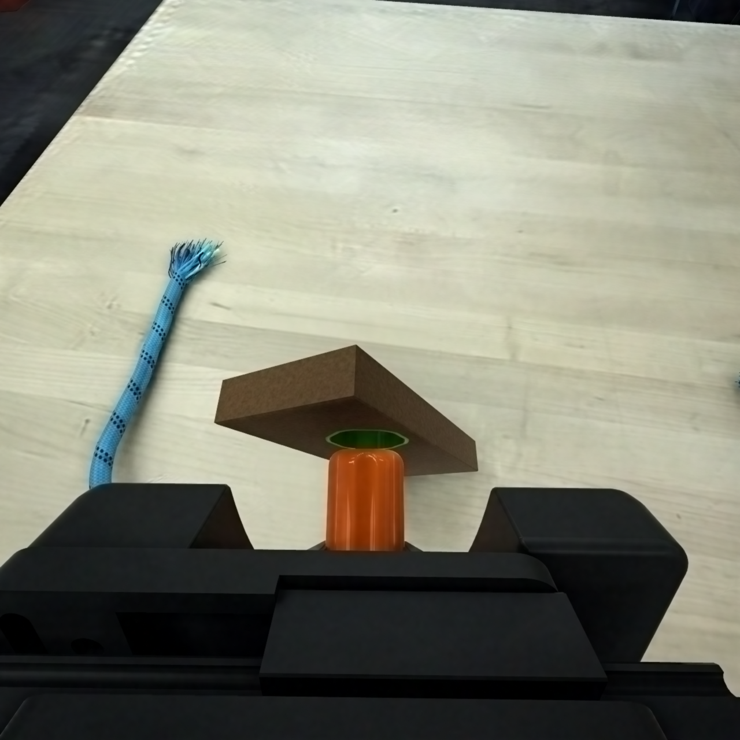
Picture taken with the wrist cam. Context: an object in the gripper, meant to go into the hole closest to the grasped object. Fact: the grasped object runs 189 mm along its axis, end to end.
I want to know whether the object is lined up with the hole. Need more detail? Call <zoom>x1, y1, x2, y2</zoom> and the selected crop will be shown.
<zoom>280, 350, 490, 560</zoom>
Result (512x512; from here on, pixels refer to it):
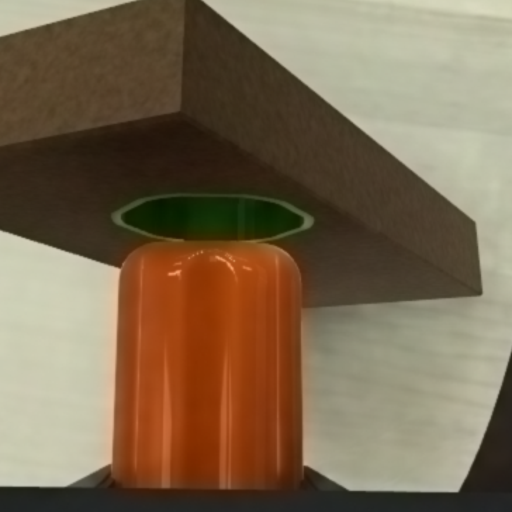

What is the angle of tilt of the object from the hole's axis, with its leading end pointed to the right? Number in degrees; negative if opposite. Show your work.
Leading end at [210, 242]
30 mm back along its center line: [207, 441]
If it were straight, that would be at [205, 443]
The difference has a component of 2.1 px to the right
At about 6.6 px/mm, that's 2.1 / 6.6 = 0.3 mm
Its back end leans asin(0.3 / 30) = 1° that way, so its leading end points to the left
Answer: -1

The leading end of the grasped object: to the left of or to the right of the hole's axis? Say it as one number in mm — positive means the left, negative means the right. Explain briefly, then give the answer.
Leading end at [210, 242], hole at [212, 220]
Gap along the axis ≈ 8.9 mm
Pushed straight in, it lands at [211, 189]
Its miss has a component of 1.5 px to the left
Scale that way ≈ 5.65 px/mm
Offset = 1.5 / 5.65 = 0.3 mm
Answer: 0.3

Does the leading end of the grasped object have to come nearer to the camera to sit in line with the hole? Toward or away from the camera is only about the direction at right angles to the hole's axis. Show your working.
Leading end at [210, 242], hole at [212, 220]
Gap along the axis ≈ 8.9 mm
Pushed straight in, it lands at [211, 189]
Its miss has a component of 30.7 px nearer to the camera
Scale that way ≈ 1.51 px/mm
Offset = 30.7 / 1.51 = 20.3 mm
Answer: No

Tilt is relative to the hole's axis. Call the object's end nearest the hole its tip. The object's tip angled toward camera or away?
toward

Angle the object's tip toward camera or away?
away

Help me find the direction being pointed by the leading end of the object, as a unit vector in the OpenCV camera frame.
[0.01, -0.97, 0.25]

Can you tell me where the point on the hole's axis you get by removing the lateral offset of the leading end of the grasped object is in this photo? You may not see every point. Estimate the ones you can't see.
[211, 268]
